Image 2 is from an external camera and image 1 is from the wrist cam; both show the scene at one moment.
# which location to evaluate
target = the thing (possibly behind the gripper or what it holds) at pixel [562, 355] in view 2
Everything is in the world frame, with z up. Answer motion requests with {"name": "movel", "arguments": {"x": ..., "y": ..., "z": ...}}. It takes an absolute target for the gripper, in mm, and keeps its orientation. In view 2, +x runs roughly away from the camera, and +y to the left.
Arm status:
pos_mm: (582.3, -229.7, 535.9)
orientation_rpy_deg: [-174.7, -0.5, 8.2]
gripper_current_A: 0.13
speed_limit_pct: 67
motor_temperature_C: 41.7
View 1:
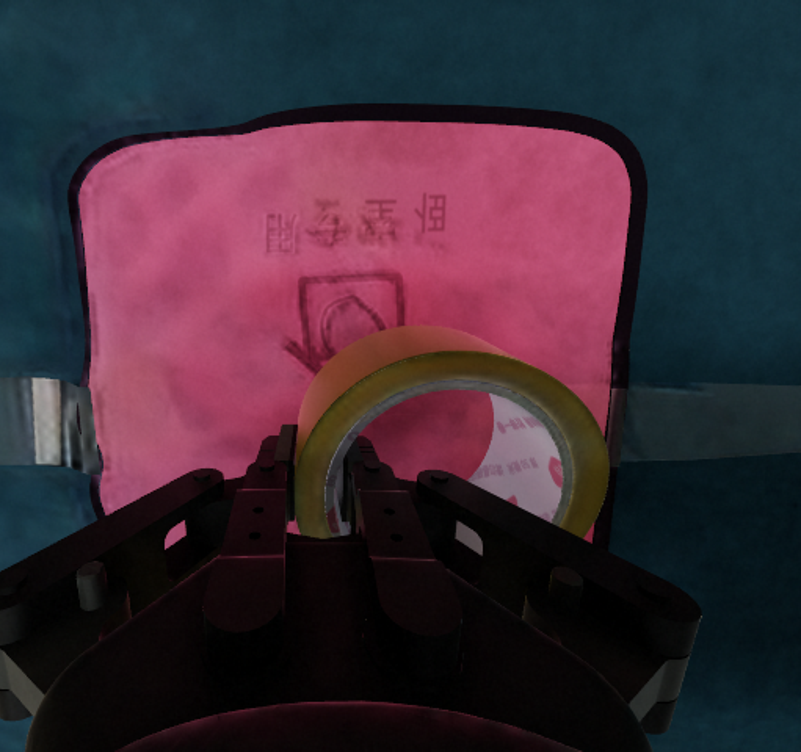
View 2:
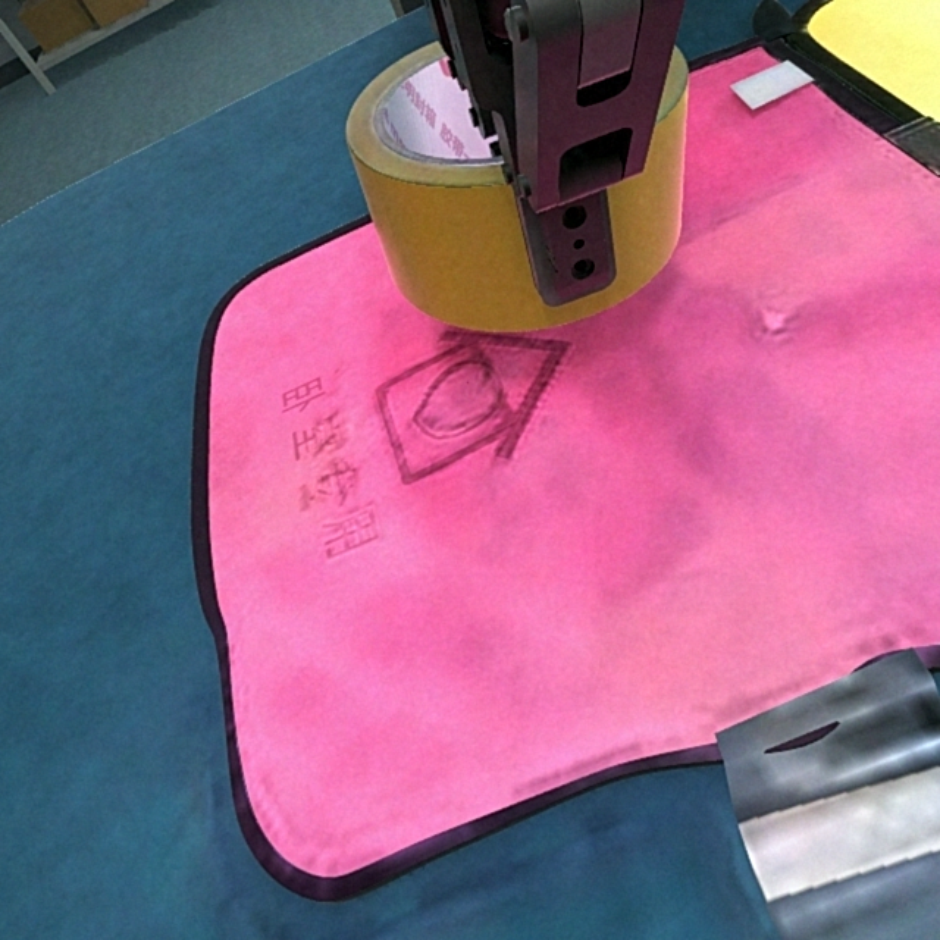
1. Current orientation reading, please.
[-174.7, -0.5, 8.2]

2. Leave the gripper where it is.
{"name": "movel", "arguments": {"x": 582.3, "y": -229.7, "z": 535.9}}

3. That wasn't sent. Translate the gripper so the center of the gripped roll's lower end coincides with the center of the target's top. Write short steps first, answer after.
Now at (582.3, -229.7, 535.9)
Move by (-24.3, 0.9, -36.7)
x: 582.3 - 24.3 = 558.0
y: -229.7 + 0.9 = -228.8
z: 535.9 - 36.7 = 499.2
Final answer: {"name": "movel", "arguments": {"x": 558.0, "y": -228.8, "z": 499.2}}
